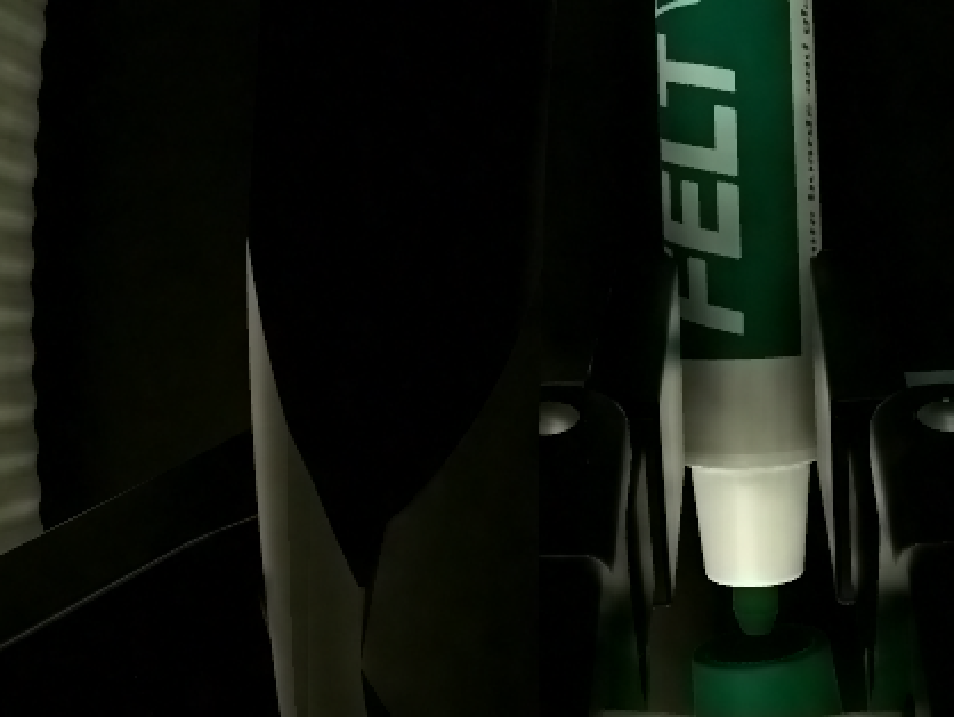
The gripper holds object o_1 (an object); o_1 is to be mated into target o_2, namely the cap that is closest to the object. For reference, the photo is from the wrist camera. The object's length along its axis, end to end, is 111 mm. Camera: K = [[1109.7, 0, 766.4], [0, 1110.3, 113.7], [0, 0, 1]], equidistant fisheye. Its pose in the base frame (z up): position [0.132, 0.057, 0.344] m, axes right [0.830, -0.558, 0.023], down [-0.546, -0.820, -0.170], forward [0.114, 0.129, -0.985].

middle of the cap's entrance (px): (760, 643)
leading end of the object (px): (757, 632)
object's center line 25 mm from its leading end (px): (748, 420)
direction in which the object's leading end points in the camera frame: [0.04, 0.99, -0.15]
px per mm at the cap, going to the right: 8.6
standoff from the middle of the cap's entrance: 2.1 mm
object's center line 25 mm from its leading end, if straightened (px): (730, 421)
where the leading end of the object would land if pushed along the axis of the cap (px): (759, 649)
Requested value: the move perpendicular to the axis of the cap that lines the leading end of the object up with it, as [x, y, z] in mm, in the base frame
[0.2, -0.1, -2.0]
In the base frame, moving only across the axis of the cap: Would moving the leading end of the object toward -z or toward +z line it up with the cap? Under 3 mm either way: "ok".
ok
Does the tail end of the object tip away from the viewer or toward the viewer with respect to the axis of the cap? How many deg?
1° toward
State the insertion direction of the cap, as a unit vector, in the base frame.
[-0.46, -0.89, 0.00]
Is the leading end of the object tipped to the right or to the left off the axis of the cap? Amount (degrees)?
5° left
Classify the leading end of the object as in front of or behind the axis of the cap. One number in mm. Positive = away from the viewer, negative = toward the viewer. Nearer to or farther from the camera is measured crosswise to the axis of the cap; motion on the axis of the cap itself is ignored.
-2.0
